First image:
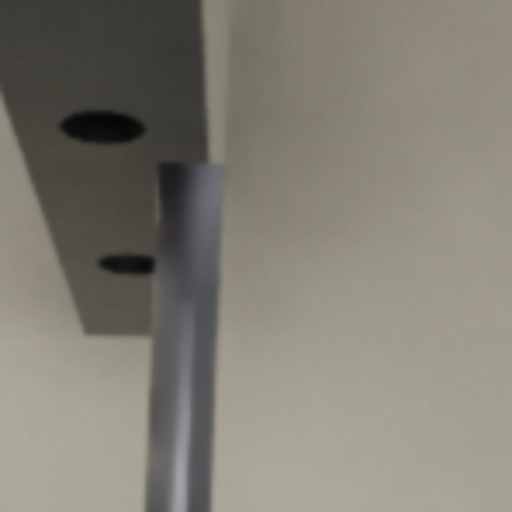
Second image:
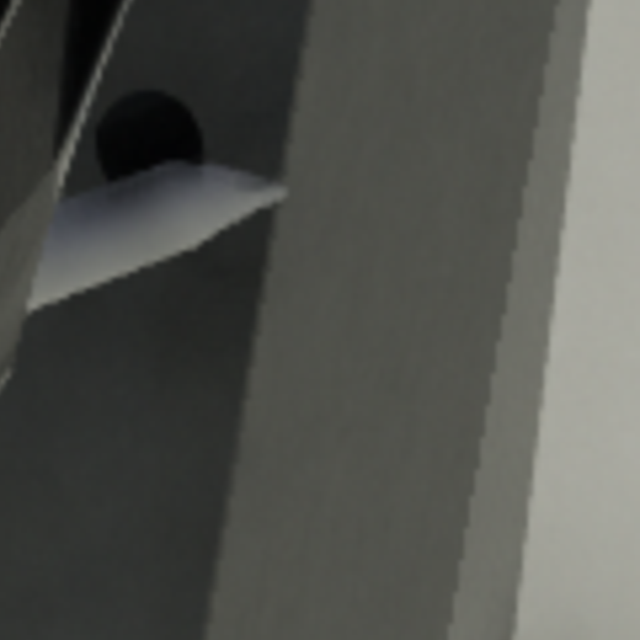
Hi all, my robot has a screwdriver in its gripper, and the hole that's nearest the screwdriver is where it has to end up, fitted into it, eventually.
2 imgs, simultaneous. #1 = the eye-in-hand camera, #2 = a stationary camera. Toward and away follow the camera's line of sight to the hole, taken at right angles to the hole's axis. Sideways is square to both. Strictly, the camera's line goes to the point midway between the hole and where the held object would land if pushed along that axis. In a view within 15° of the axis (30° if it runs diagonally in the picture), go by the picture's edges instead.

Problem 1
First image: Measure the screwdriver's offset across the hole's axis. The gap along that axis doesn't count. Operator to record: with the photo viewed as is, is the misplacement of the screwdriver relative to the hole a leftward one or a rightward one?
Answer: Rightward

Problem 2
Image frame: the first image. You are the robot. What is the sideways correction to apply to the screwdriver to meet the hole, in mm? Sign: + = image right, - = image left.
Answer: -6.9 mm

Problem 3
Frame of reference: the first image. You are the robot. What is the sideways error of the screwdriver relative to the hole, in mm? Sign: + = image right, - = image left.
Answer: +6.9 mm
